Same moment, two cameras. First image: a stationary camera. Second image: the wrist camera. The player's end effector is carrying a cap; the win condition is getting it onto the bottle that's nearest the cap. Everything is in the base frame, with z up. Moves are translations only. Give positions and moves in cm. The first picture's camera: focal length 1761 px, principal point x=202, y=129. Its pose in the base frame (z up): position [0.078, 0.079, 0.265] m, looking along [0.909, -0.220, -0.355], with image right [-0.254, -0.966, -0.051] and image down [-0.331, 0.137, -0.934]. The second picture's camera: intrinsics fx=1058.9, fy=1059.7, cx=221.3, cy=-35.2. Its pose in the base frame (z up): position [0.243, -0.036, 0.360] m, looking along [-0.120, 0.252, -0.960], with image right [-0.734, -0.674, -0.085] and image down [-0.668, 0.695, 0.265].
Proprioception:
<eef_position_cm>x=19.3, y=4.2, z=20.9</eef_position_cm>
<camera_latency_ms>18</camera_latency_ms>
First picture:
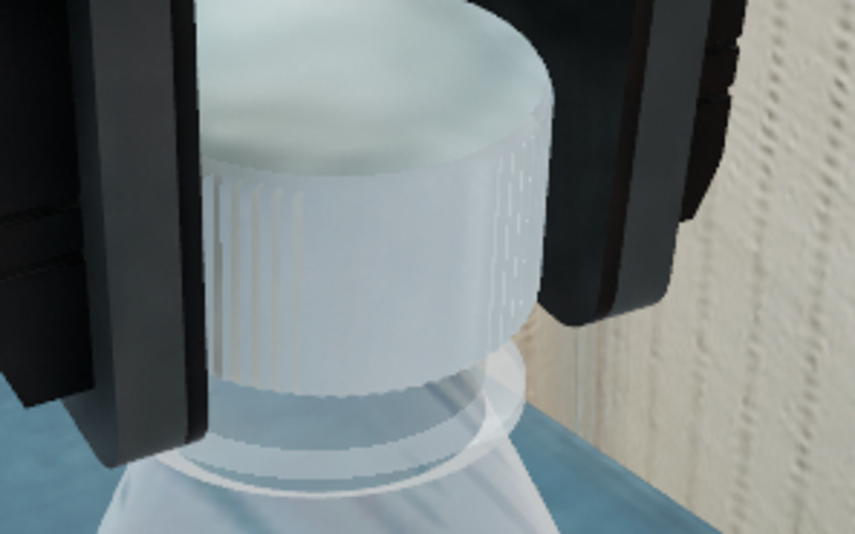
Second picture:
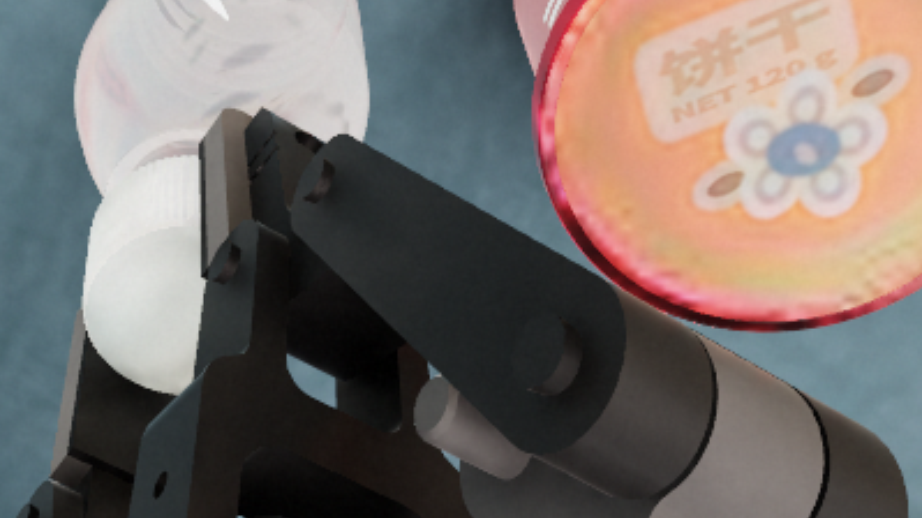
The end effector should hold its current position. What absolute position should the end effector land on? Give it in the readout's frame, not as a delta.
x=19.3, y=4.2, z=20.9
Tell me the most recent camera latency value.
18 ms
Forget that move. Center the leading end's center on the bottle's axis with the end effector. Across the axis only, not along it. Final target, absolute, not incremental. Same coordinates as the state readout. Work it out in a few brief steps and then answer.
Now at x=19.3, y=4.2, z=20.9
Move by x=0.0, y=0.1, z=0.0
x: 19.3 + 0.0 = 19.3
y: 4.2 + 0.1 = 4.3
z: 20.9 + 0.0 = 20.9
Answer: x=19.3, y=4.3, z=20.9
